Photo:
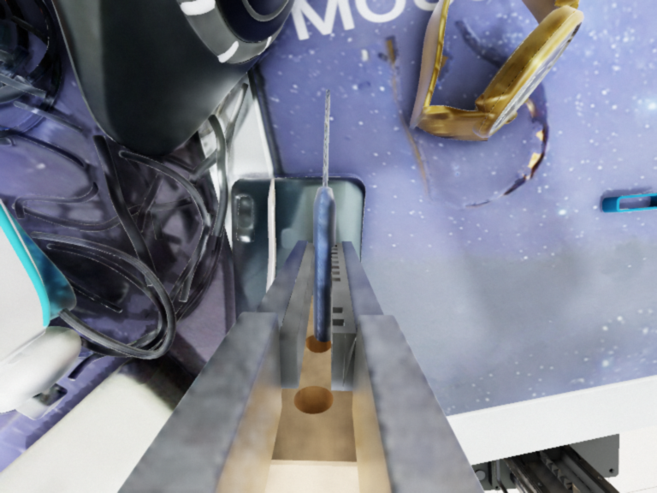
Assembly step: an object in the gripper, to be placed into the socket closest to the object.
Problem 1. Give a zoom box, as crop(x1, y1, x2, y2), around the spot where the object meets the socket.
crop(250, 200, 430, 380)
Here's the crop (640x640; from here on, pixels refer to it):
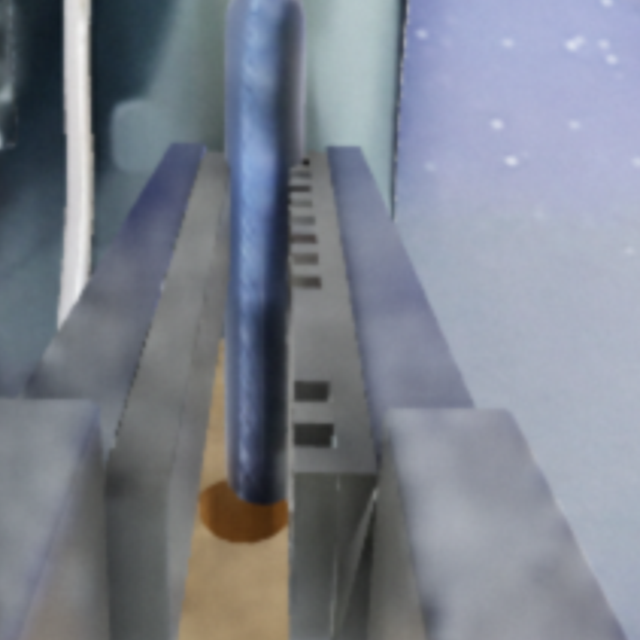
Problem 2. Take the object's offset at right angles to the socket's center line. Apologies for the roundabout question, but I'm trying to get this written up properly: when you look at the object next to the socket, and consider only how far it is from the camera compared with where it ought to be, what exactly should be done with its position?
Move it closer to the camera
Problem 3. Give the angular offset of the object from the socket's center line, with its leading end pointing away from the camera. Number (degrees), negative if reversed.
3.6
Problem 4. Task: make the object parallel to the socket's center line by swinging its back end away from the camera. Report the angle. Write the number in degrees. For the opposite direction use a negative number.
3.6
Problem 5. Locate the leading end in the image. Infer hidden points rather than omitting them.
[263, 479]
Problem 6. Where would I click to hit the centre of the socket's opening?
[246, 508]
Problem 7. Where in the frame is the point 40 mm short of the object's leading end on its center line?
[267, 104]
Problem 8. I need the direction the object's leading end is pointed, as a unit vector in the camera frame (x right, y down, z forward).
[-0.01, 0.99, 0.17]
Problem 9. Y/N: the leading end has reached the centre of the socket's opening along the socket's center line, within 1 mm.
yes
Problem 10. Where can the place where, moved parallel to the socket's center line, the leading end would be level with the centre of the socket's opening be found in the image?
[263, 486]
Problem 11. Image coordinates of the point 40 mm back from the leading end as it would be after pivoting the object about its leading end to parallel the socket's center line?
[268, 103]
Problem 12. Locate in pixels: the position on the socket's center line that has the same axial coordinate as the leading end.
[246, 500]
